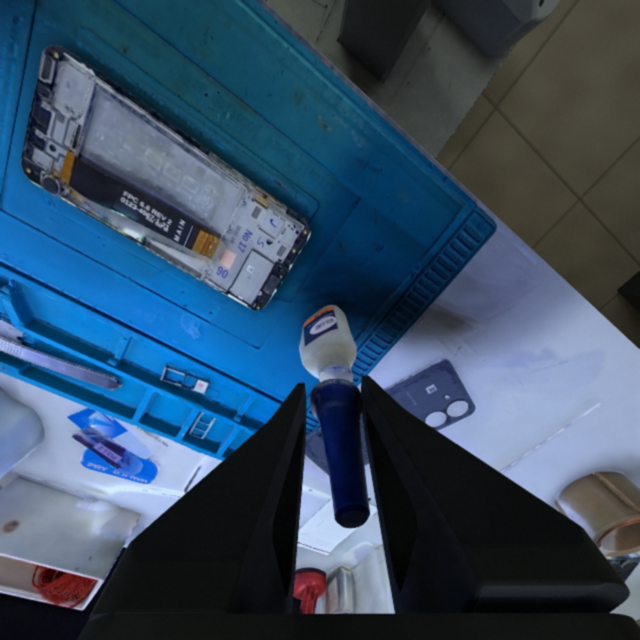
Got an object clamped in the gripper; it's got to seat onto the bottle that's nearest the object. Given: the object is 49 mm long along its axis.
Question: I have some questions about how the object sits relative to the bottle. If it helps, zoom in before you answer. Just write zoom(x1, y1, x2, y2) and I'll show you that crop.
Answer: zoom(240, 310, 490, 560)
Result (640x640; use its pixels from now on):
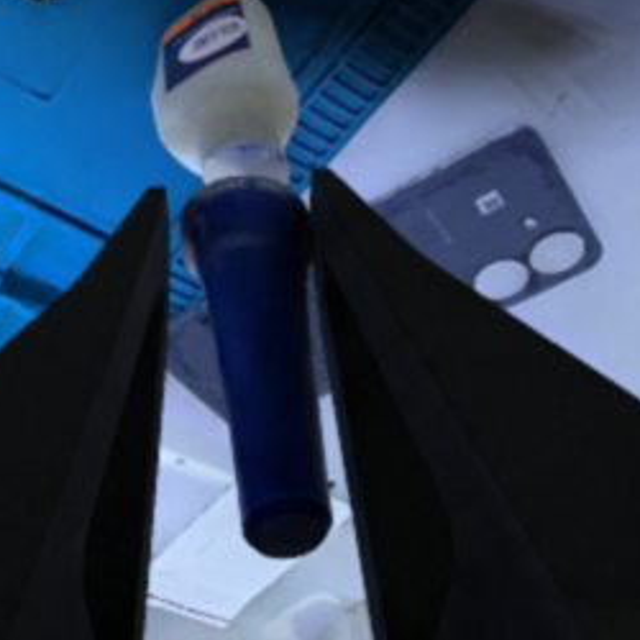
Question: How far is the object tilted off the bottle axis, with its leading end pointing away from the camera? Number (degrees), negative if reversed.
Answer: 0
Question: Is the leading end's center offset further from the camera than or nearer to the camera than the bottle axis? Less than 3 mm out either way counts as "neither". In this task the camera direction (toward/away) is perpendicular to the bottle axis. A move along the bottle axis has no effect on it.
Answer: Nearer
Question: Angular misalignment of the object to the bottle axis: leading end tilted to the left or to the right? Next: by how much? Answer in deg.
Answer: Left, 1°
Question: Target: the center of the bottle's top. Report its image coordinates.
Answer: [246, 175]
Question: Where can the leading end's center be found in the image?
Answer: [243, 223]
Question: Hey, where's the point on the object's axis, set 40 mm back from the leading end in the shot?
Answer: [280, 457]
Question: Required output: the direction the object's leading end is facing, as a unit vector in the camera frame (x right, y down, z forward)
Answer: [-0.05, -0.40, 0.91]
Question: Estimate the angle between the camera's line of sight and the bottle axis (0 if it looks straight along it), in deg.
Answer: 37°
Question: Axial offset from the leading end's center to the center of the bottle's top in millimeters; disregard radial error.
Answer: 19.5 mm
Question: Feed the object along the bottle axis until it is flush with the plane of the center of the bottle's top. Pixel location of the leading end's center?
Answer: [235, 157]
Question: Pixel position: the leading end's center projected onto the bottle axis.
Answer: [255, 243]
